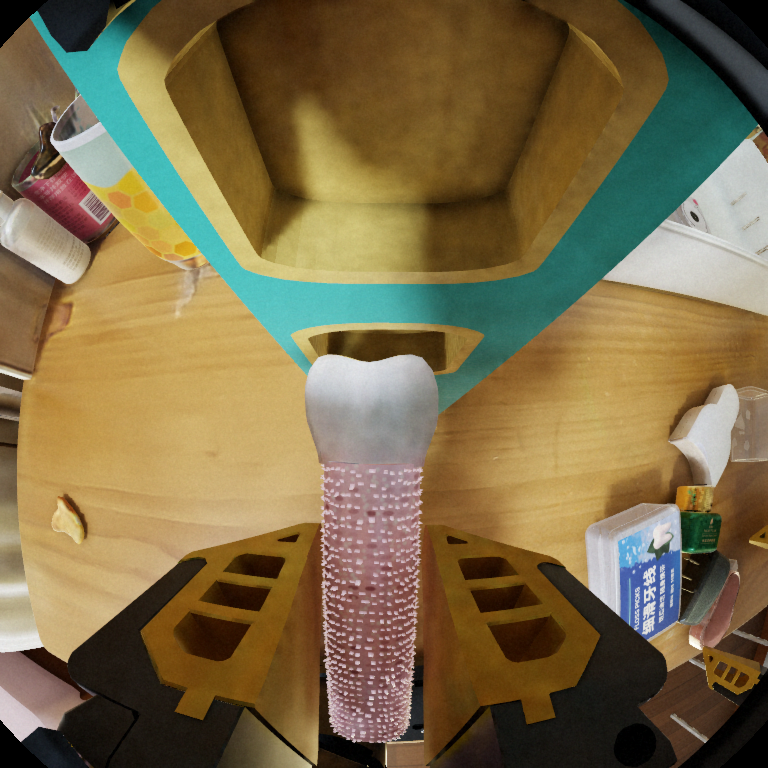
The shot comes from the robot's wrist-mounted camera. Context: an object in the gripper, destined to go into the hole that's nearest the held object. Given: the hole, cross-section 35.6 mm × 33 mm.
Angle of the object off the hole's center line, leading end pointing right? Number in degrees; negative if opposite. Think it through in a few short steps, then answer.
Leading end at (375, 365)
50 mm back along its center line: (372, 565)
If it were straight, that would be at (375, 571)
The difference has a component of 3.5 px left
At about 4.11 px/mm, that's 3.5 / 4.11 = 0.9 mm
Its back end leans asin(0.9 / 50) = 1° that way, so its leading end points right
Answer: 1
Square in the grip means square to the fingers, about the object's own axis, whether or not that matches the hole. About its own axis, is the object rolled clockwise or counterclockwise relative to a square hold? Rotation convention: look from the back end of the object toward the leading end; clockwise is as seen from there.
Counterclockwise
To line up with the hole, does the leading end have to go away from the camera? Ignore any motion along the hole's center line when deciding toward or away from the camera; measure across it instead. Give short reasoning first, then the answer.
Leading end at (375, 365), hole at (387, 356)
Gap along the axis ≈ 1.6 mm
Pushed straight in, it lands at (375, 359)
Its miss has a component of 3.2 px away from the camera
Scale that way ≈ 1.15 px/mm
Offset = 3.2 / 1.15 = 2.8 mm
Answer: No
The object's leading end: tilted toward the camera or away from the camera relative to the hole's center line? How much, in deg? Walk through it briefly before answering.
Leading end at (375, 365)
50 mm back along its center line: (372, 565)
If it were straight, that would be at (375, 571)
The difference has a component of 5.2 px away from the camera
At about 1.23 px/mm, that's 5.2 / 1.23 = 4.2 mm
Its back end leans asin(4.2 / 50) = 5° that way, so its leading end points toward the camera
Answer: Toward, 5°
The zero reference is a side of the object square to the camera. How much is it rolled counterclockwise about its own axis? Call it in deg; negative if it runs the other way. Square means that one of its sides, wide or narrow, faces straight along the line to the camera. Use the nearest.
6
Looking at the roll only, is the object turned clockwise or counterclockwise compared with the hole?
Counterclockwise
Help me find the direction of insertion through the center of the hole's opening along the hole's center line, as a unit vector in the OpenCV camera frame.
[0.00, -0.98, 0.21]
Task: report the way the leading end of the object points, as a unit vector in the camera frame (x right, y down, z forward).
[0.02, -0.99, 0.12]
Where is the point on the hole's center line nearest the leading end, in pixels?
(387, 362)
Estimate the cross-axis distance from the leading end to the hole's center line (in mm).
3.8 mm
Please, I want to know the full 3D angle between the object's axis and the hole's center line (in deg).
5°
